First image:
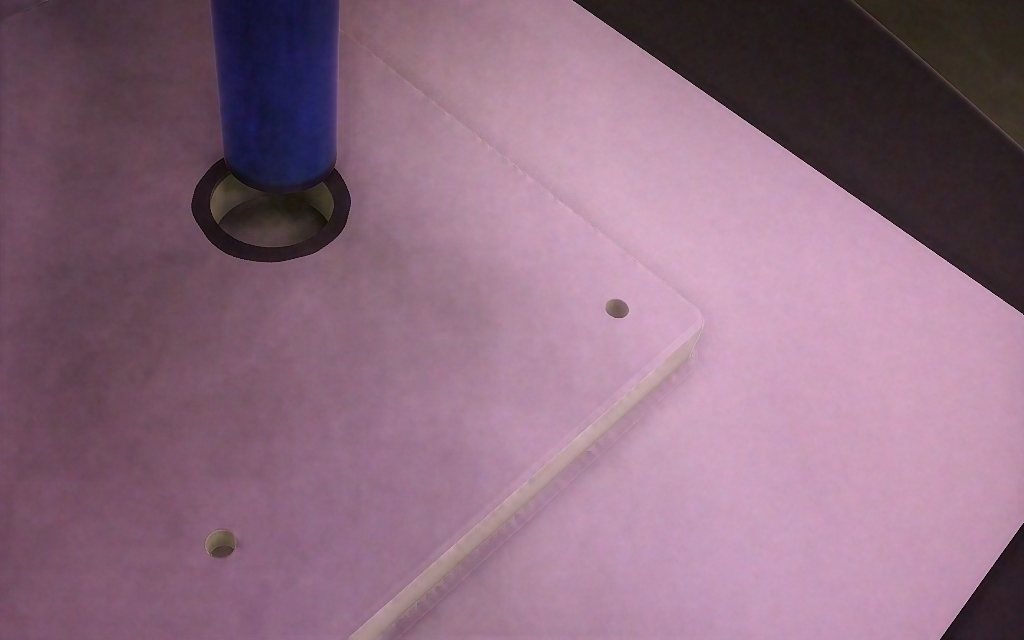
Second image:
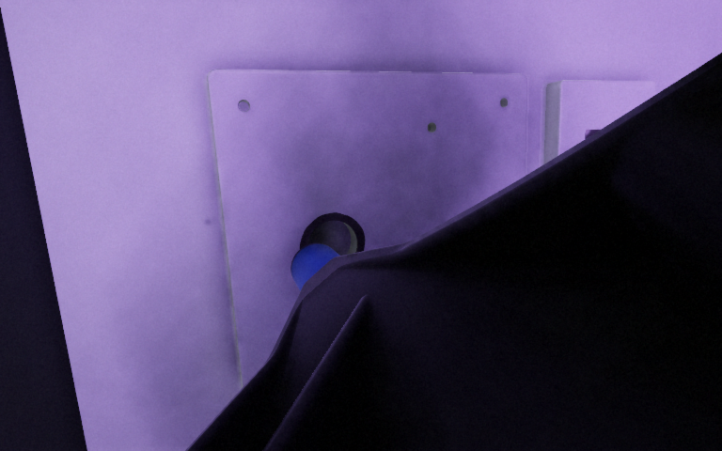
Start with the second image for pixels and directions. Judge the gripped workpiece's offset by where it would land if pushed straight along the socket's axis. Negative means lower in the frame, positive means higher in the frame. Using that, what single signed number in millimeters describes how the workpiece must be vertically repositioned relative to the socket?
+6 mm
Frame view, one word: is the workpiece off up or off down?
down
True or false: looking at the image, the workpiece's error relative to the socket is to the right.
False
